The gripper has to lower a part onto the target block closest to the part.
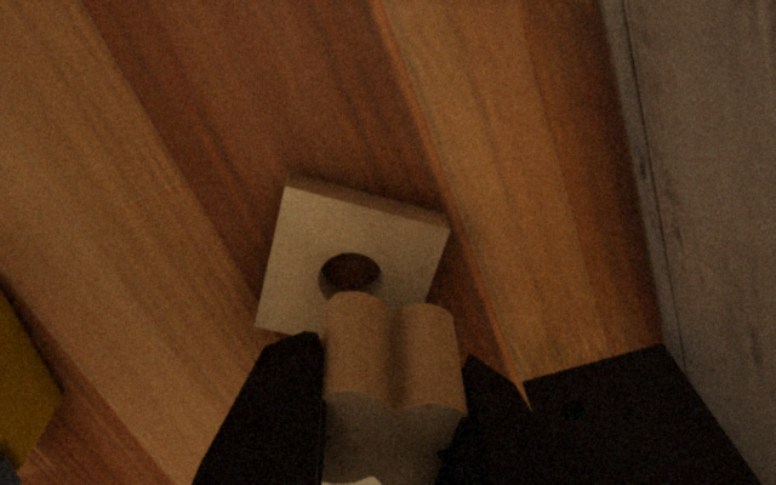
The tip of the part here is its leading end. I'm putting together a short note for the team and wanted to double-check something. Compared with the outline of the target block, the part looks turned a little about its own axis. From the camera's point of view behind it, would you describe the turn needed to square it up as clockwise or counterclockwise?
Clockwise
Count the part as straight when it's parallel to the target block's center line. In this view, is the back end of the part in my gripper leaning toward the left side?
Yes
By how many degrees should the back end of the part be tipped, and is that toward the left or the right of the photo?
1.6°, toward the right.
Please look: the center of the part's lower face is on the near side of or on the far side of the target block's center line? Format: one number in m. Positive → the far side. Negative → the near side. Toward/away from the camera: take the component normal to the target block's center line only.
-0.0057
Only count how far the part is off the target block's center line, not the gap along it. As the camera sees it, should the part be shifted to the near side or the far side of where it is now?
the far side
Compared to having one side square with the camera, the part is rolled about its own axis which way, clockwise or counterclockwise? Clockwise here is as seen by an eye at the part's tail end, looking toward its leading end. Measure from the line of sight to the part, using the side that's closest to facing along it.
Clockwise
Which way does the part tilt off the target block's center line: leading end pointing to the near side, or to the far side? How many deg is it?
4.7° to the near side
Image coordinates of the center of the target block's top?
(349, 281)
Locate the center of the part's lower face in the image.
(382, 342)
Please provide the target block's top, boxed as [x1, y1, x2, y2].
[252, 186, 454, 361]
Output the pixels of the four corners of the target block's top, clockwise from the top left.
(284, 186), (454, 226), (403, 361), (252, 331)
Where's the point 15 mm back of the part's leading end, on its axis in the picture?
(382, 396)
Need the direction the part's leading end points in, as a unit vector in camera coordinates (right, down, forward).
[-0.01, -0.55, 0.84]
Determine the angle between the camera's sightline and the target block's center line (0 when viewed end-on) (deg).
32.3
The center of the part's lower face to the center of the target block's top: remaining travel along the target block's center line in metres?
0.0331 m
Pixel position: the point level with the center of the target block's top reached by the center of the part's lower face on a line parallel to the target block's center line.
(377, 262)
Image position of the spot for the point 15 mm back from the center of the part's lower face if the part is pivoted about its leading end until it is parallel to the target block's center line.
(384, 392)
